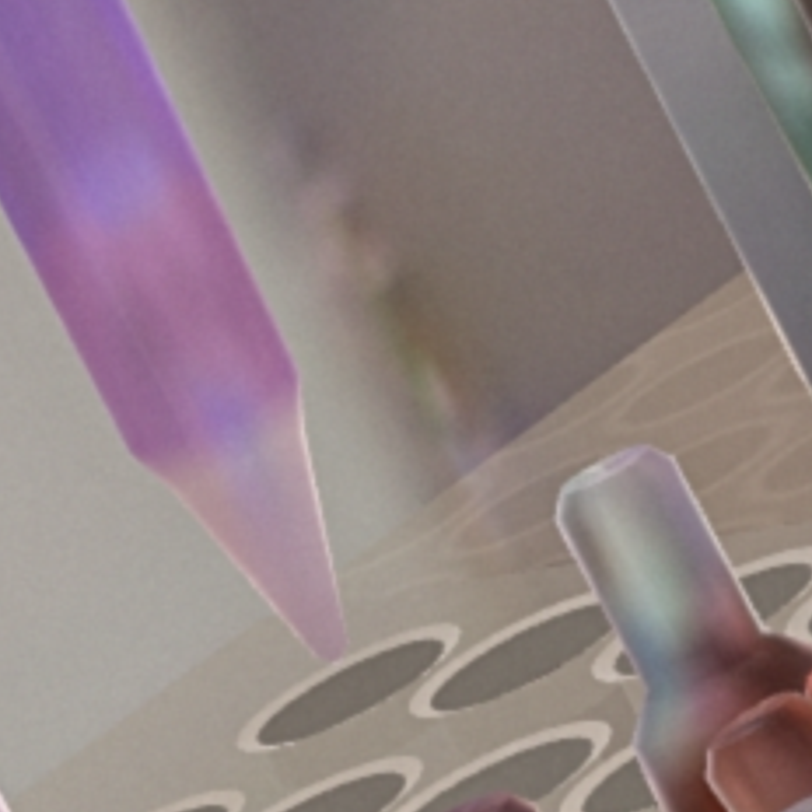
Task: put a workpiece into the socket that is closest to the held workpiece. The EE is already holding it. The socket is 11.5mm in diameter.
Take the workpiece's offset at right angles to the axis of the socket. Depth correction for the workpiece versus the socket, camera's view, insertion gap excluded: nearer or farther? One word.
nearer
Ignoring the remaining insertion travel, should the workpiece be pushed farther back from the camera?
No.
